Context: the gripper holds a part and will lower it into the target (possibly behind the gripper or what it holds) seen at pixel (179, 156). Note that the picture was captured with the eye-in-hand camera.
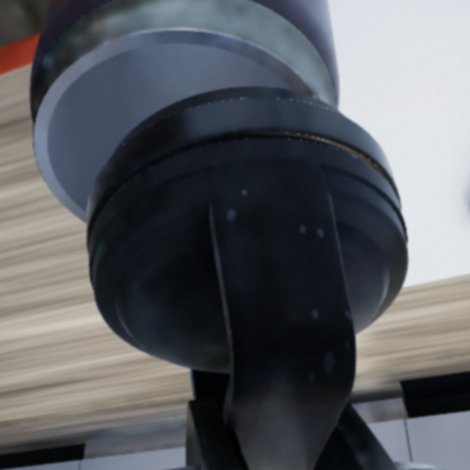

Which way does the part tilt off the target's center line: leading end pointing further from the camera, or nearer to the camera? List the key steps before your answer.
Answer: If it were straight, the part would be seen about 45° from end-on
It's seen about 48° from end-on
Its tail end leans 48 - 45 = 3° further from the camera, so its leading end points nearer to the camera
=> Nearer

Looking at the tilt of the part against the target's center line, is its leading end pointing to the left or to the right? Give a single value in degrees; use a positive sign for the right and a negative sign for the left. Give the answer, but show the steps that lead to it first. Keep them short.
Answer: Leading end at (234, 189)
50 mm back along its center line: (258, 355)
If it were straight, that would be at (235, 349)
The difference has a component of 24.0 px to the right
At about 4.54 px/mm, that's 24.0 / 4.54 = 5.3 mm
Its tail end leans asin(5.3 / 50) = 6° that way, so its leading end points to the left
=> -6

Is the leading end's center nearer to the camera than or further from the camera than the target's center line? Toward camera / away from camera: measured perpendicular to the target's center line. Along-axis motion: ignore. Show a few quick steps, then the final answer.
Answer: Leading end at (234, 189), target at (179, 156)
Gap along the axis ≈ 5.7 mm
Pushed straight in, it lands at (234, 174)
Its miss has a component of 16.9 px further from the camera
Scale that way ≈ 2.76 px/mm
Offset = 16.9 / 2.76 = 6.1 mm
=> Further

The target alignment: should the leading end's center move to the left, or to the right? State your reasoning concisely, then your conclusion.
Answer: Leading end at (234, 189), target at (179, 156)
Gap along the axis ≈ 5.7 mm
Pushed straight in, it lands at (234, 174)
Its miss has a component of 55.5 px to the right
Scale that way ≈ 3.79 px/mm
Offset = 55.5 / 3.79 = 14.6 mm
=> Left

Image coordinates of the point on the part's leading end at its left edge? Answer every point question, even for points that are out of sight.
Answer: (102, 197)

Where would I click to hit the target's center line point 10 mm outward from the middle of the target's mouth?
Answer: (177, 183)

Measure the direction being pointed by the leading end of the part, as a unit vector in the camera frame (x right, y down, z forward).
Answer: [-0.03, -0.79, 0.62]

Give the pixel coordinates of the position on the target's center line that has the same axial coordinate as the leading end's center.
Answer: (178, 171)
